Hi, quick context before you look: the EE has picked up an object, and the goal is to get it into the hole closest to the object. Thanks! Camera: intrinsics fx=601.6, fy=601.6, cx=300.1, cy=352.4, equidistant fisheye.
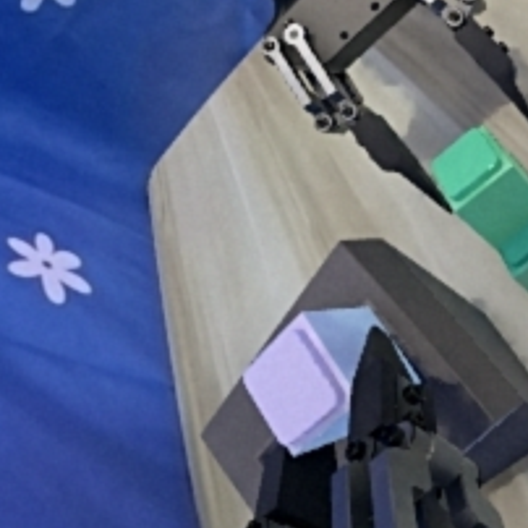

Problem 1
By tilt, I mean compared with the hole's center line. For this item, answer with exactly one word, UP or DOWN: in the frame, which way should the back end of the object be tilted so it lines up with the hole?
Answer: DOWN
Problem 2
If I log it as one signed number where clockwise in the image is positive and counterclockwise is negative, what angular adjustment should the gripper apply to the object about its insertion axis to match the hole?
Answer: -5°
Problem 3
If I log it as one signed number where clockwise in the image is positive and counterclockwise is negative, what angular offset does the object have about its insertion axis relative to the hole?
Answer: 5°
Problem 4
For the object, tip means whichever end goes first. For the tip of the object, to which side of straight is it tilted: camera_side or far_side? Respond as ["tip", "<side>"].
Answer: ["tip", "far_side"]
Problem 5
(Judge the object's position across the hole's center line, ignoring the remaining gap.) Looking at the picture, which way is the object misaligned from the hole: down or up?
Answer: Up
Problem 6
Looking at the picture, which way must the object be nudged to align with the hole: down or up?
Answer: Down
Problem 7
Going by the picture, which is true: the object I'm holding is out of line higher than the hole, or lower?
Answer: higher
